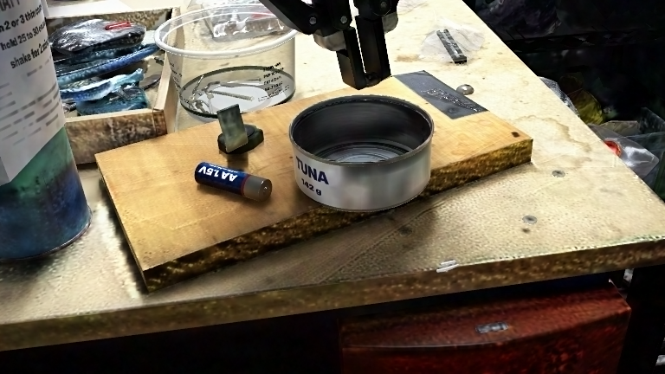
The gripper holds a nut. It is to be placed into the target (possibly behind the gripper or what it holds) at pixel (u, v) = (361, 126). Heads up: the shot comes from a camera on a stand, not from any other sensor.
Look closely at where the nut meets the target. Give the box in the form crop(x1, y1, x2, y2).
crop(170, 0, 480, 310)
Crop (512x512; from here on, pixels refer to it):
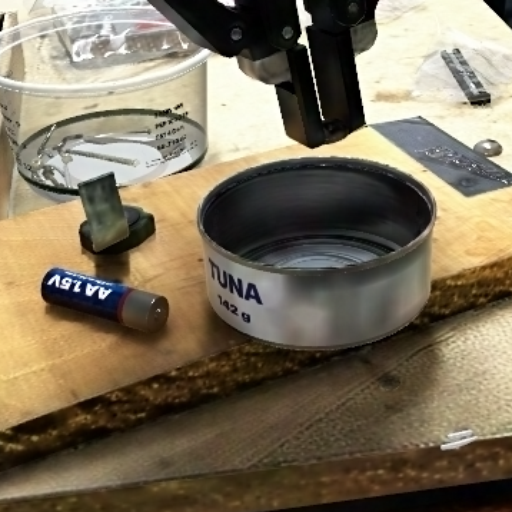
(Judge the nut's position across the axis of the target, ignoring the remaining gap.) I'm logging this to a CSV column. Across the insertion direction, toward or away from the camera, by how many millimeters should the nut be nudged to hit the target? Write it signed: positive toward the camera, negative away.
21.9
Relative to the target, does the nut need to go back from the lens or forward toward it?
Forward toward the lens, 21.9 mm.
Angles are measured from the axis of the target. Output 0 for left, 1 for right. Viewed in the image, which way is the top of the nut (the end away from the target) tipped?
0
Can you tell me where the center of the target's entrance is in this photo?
(316, 208)
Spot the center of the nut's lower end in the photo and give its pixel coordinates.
(329, 136)
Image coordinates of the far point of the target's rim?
(314, 158)
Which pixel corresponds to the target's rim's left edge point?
(200, 213)
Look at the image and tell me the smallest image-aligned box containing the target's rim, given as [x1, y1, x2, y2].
[200, 159, 432, 267]
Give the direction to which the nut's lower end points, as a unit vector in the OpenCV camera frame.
[0.19, 0.83, 0.53]
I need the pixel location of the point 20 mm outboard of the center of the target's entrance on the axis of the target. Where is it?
(313, 157)
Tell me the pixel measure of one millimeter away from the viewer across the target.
1.3
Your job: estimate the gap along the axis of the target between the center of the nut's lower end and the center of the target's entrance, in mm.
18.2 mm
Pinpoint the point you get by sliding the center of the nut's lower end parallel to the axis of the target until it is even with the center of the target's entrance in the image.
(330, 180)
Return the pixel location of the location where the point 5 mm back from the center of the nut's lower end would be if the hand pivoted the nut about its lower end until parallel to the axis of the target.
(329, 123)
